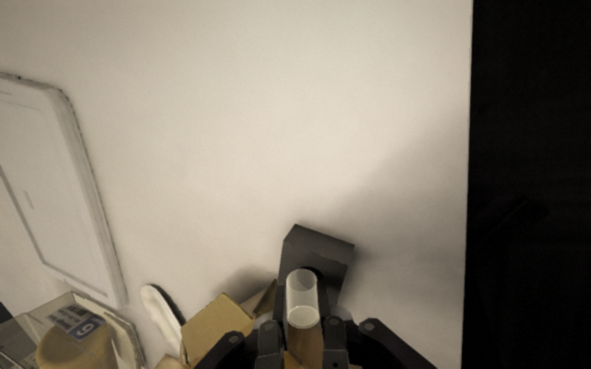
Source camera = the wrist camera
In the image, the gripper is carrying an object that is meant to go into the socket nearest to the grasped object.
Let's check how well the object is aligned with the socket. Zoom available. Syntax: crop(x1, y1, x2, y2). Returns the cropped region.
crop(260, 220, 360, 320)
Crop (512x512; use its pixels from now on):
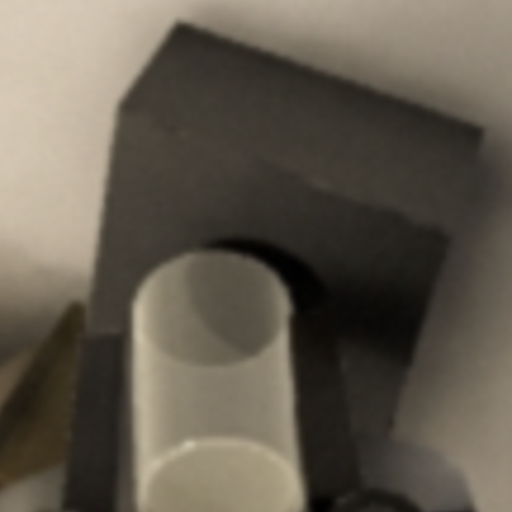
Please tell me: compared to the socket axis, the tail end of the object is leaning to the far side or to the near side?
near side
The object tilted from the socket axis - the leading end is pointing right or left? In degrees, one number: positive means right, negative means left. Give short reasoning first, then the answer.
Leading end at [212, 311]
30 mm back along its center line: [219, 480]
If it were straight, that would be at [133, 471]
The difference has a component of 82.0 px right
At about 7.75 px/mm, that's 82.0 / 7.75 = 10.6 mm
Its tail end leans asin(10.6 / 30) = 21° that way, so its leading end points left
Answer: -21
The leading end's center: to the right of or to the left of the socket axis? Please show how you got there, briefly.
Leading end at [212, 311], socket at [259, 301]
Gap along the axis ≈ 7.2 mm
Pushed straight in, it lands at [228, 279]
Its miss has a component of 38.4 px left
Scale that way ≈ 6.54 px/mm
Offset = 38.4 / 6.54 = 5.9 mm
Answer: left
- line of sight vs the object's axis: 44°
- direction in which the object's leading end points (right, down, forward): [-0.01, -0.41, 0.91]
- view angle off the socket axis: 48°
